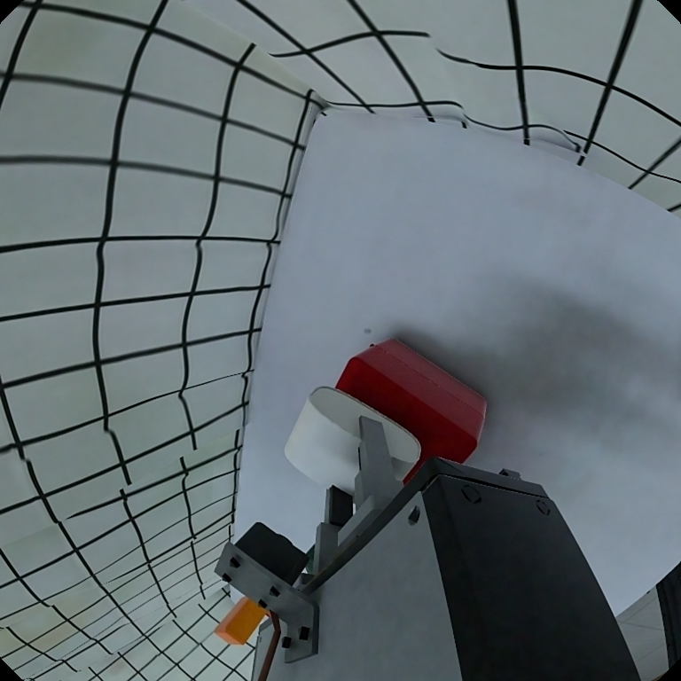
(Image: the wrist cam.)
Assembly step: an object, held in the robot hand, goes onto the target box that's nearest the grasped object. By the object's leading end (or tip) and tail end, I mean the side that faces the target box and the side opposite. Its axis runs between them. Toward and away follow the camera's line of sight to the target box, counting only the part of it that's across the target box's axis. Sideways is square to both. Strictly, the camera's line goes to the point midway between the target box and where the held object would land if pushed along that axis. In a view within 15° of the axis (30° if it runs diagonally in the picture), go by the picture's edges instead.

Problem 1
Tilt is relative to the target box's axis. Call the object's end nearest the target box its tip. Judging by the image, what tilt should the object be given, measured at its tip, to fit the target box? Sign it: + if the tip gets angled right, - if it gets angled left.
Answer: 9°
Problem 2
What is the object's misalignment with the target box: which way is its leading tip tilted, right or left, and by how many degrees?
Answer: Left, 9 degrees
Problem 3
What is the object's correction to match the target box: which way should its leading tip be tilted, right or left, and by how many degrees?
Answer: Right, 9 degrees
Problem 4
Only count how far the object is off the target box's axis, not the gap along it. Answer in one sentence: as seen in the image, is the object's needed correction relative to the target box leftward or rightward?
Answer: Its needed correction is rightward.
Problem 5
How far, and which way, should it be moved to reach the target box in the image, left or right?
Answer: 17.2 mm right
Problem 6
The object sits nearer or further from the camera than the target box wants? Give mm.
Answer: Nearer, 19.3 mm.
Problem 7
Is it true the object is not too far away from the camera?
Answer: Yes
